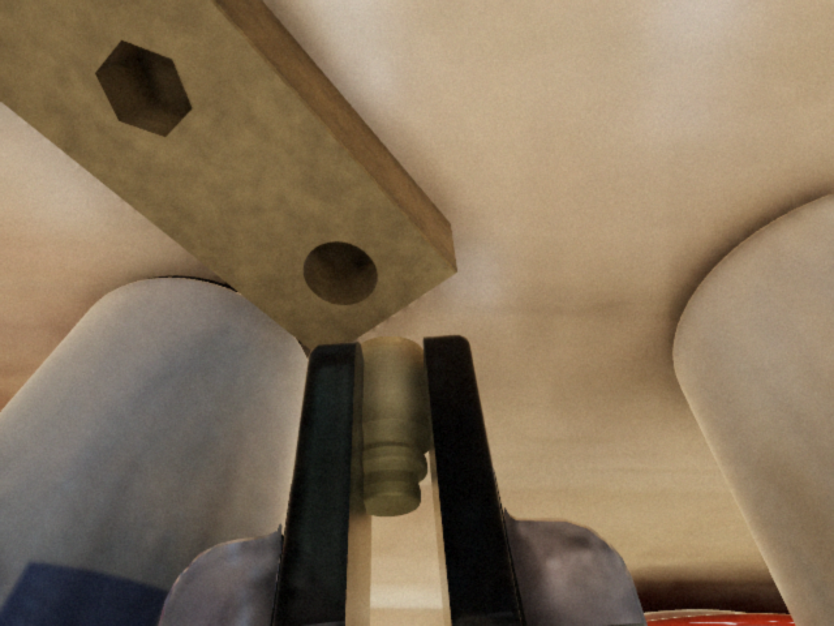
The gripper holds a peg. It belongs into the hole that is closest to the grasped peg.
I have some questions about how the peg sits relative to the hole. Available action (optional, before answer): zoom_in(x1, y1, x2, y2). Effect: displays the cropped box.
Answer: zoom_in(140, 160, 540, 560)
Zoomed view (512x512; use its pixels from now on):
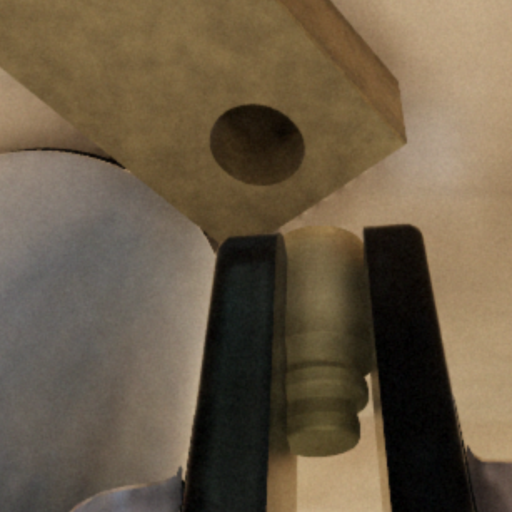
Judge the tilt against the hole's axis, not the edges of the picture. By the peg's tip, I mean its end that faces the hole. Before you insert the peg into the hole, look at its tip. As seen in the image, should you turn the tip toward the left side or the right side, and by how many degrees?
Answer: The right side, 5 degrees
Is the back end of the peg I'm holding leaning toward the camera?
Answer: No.
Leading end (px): (318, 254)
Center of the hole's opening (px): (257, 146)
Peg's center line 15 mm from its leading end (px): (321, 359)
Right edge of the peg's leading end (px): (368, 257)
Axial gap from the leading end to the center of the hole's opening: 25.3 mm
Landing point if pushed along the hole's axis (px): (323, 149)
